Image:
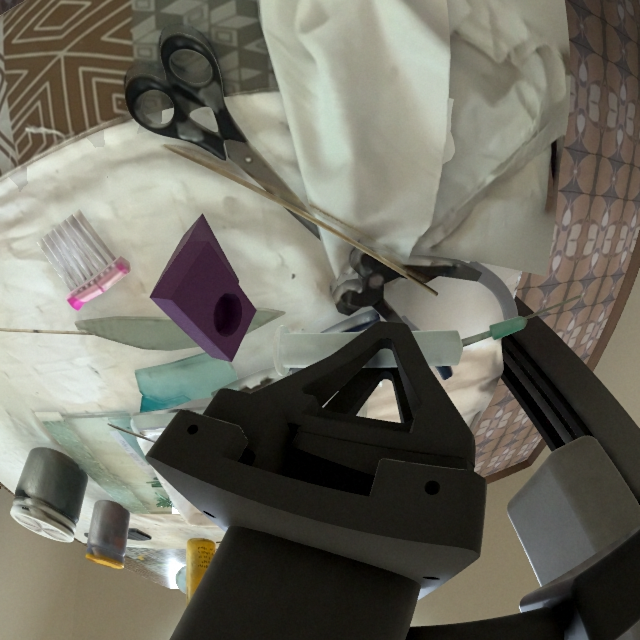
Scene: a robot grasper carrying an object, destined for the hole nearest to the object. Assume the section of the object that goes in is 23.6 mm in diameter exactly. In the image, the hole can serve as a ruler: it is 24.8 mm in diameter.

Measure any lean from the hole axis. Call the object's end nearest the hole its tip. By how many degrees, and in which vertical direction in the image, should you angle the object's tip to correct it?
9° up

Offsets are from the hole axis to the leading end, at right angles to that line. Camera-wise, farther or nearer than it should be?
Nearer

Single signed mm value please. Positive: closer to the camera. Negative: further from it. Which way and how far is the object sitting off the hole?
8.2

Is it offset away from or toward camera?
Toward

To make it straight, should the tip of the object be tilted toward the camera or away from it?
The tip should be tilted 11° away from the camera.

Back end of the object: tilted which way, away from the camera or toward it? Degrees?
Away from the camera, 11°

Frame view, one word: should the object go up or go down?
up
